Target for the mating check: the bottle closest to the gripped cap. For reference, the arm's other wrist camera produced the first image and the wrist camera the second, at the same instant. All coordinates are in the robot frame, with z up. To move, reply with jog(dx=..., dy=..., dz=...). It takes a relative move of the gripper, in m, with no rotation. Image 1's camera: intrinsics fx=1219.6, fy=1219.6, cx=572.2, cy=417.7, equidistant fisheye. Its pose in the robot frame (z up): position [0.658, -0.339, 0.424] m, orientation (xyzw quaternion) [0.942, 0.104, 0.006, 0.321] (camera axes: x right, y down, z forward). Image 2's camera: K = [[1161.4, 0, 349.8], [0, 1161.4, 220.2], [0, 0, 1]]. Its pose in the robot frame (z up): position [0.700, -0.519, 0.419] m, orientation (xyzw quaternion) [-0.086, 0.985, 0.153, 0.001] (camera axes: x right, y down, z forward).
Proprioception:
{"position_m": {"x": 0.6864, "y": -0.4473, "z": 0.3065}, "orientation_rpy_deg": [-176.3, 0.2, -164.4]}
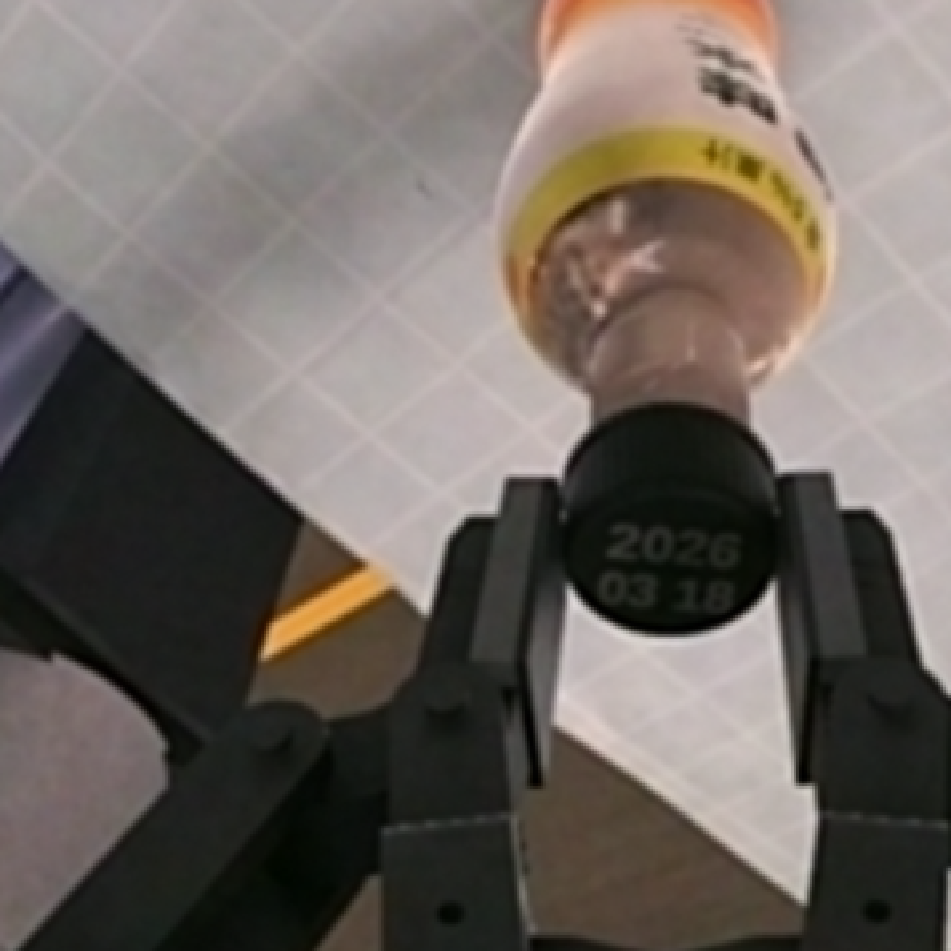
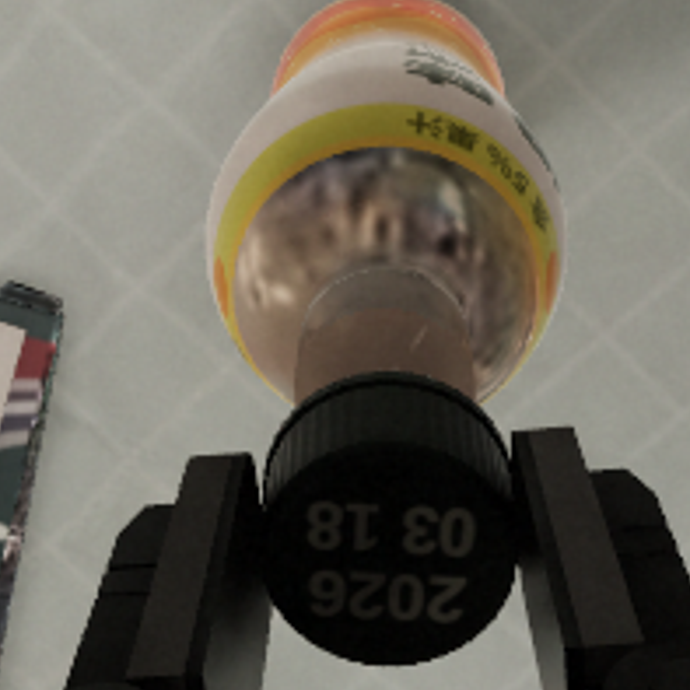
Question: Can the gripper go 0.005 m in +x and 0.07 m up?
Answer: jog(dx=0.0050, dy=0.0000, dz=0.0700)

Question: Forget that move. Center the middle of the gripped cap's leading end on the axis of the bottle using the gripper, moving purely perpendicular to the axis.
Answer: jog(dx=0.0010, dy=-0.0031, dz=0.0000)
